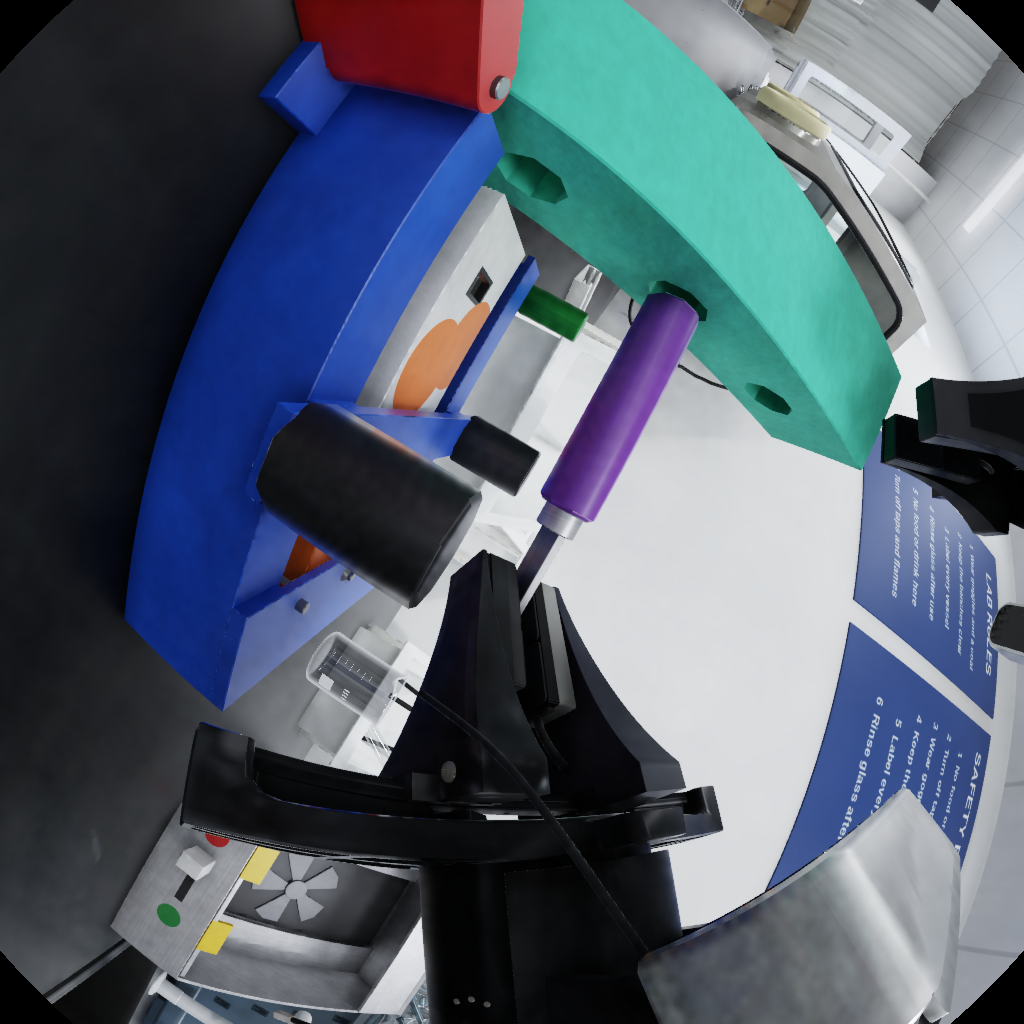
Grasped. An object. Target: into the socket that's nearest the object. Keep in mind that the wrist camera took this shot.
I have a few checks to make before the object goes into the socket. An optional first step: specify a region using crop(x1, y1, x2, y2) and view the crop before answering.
crop(490, 240, 770, 520)
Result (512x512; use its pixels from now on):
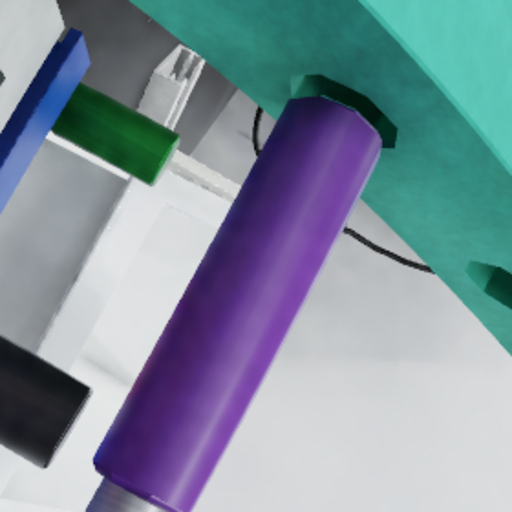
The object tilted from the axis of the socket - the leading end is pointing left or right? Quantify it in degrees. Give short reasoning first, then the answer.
Leading end at [338, 122]
50 mm back along its center line: [212, 360]
If it were straight, that would be at [201, 356]
The difference has a component of 10.8 px right
At about 5.88 px/mm, that's 10.8 / 5.88 = 1.8 mm
Its rear end leans asin(1.8 / 50) = 2° that way, so its leading end points left
Answer: left, 2°
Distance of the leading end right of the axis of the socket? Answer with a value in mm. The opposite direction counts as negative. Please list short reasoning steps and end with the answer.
Leading end at [338, 122], socket at [343, 112]
Gap along the axis ≈ 2.4 mm
Pushed straight in, it lands at [344, 111]
Its miss has a component of 0.7 px right
Scale that way ≈ 5.6 px/mm
Offset = 0.7 / 5.6 = 0.1 mm
Answer: 0.1
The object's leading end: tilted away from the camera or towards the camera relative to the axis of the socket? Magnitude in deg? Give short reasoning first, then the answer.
If it were straight, the object would be seen about 67° from end-on
It's seen about 64° from end-on
Its rear end leans 67 - 64 = 3° towards the camera, so its leading end points away from the camera
Answer: away, 3°
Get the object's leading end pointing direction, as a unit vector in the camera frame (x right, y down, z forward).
[0.48, -0.87, -0.10]
